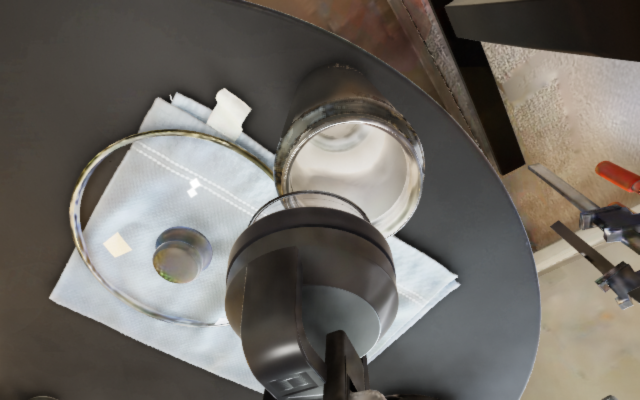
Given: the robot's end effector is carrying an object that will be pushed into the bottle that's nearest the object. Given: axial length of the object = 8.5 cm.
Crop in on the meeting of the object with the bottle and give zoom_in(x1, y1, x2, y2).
zoom_in(150, 10, 540, 400)
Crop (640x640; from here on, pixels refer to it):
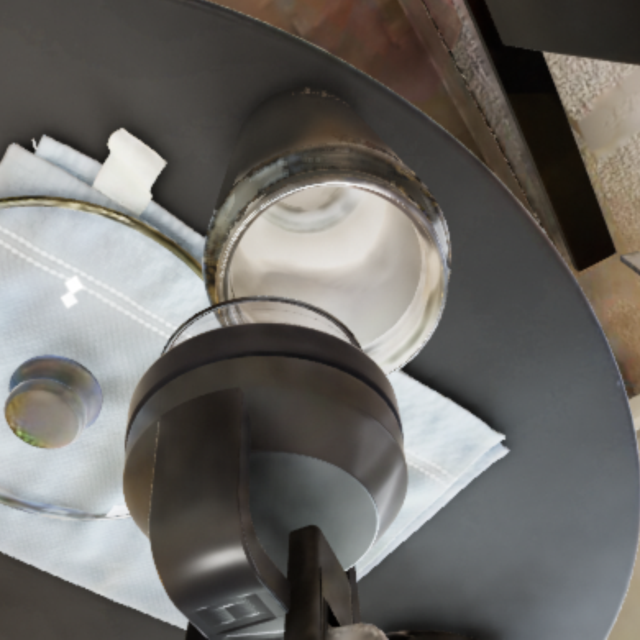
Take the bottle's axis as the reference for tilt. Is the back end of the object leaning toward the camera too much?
No
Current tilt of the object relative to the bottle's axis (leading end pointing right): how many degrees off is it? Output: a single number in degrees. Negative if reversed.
-1
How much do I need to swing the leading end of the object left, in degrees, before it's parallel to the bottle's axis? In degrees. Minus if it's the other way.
-1
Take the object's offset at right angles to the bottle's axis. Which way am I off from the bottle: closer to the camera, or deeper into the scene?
Deeper into the scene.
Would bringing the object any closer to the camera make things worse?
No
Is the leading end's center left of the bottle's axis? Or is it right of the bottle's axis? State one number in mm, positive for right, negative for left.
-24.1
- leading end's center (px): [262, 379]
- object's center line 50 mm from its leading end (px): [266, 510]
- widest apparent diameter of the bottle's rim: 221 px
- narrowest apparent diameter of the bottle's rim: 199 px
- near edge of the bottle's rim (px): [326, 184]
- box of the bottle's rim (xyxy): [221, 185, 441, 385]
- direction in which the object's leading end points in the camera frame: [-0.04, -0.57, 0.82]
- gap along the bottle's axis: 8.0 mm
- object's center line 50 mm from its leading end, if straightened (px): [259, 489]
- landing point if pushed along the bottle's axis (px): [263, 367]
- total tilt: 9°
